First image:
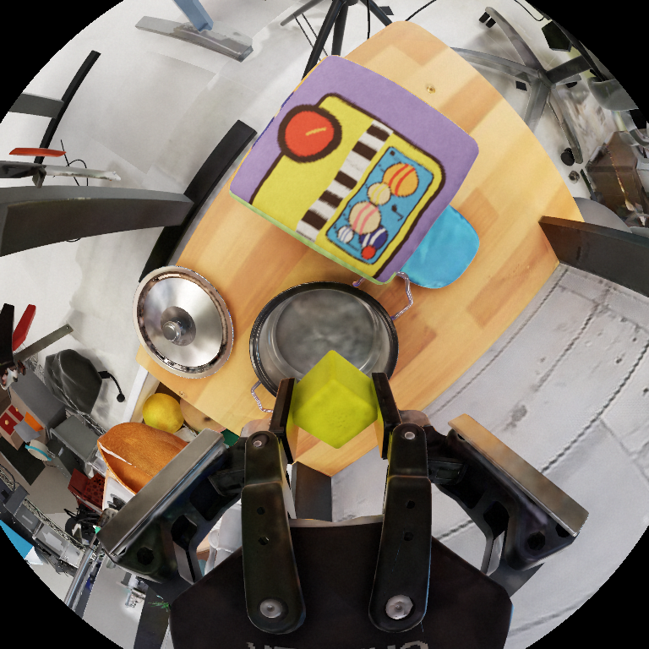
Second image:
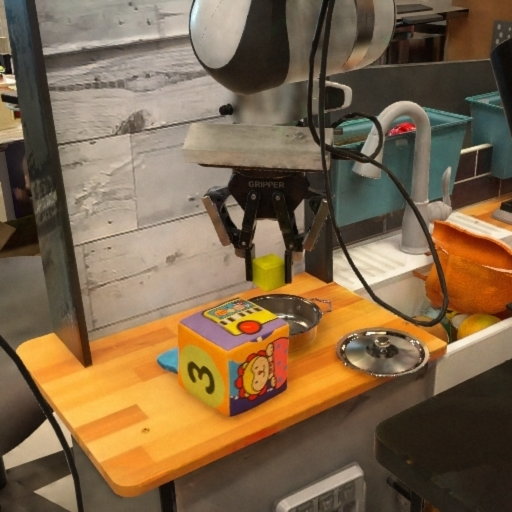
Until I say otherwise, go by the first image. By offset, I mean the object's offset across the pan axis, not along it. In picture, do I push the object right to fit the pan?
No

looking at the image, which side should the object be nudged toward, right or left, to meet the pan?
left

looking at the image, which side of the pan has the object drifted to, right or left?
right

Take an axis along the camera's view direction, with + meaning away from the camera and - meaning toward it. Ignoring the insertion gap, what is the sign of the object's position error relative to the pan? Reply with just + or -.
-

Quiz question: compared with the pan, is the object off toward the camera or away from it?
Toward it
